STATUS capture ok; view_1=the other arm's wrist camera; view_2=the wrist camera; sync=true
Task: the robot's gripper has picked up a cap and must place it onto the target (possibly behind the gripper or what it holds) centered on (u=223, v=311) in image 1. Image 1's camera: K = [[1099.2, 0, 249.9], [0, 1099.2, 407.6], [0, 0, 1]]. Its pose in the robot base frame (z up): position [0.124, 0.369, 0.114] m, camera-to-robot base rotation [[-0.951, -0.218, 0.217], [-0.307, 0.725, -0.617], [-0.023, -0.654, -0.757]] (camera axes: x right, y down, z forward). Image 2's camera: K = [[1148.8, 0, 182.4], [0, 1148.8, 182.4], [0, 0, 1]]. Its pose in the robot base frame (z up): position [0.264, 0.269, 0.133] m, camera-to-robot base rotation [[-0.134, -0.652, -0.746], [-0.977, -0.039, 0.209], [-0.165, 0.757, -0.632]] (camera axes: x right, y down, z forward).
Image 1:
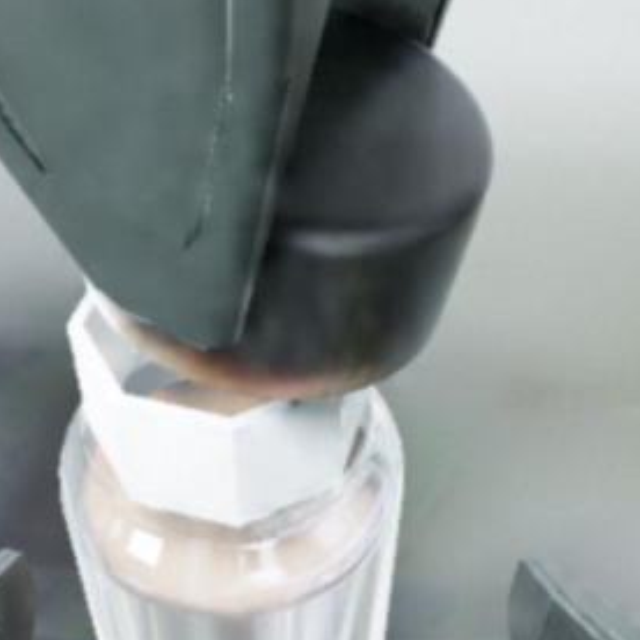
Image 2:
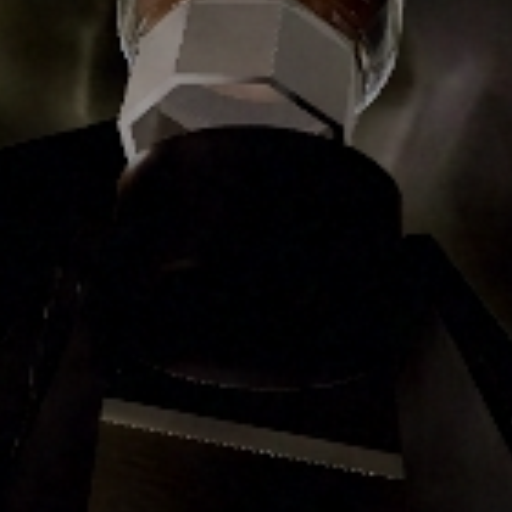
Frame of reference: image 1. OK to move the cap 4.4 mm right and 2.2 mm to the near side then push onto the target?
No. That move goes the wrong way. Swing the cap's rear end 10° left, pivoting on its leading end. Shift the cap 4.4 mm left and 2.2 mm to the near side. Then slide it straight on.
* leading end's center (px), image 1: (264, 262)
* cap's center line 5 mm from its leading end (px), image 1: (272, 224)
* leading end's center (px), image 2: (259, 202)
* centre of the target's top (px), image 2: (234, 157)
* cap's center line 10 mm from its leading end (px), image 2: (253, 271)
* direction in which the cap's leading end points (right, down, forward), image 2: [0.10, -0.86, 0.51]
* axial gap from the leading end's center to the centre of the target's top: 4.5 mm
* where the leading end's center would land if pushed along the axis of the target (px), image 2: (263, 175)
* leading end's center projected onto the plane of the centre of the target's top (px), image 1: (264, 295)
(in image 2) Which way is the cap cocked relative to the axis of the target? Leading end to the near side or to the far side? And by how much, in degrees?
near side, 9°
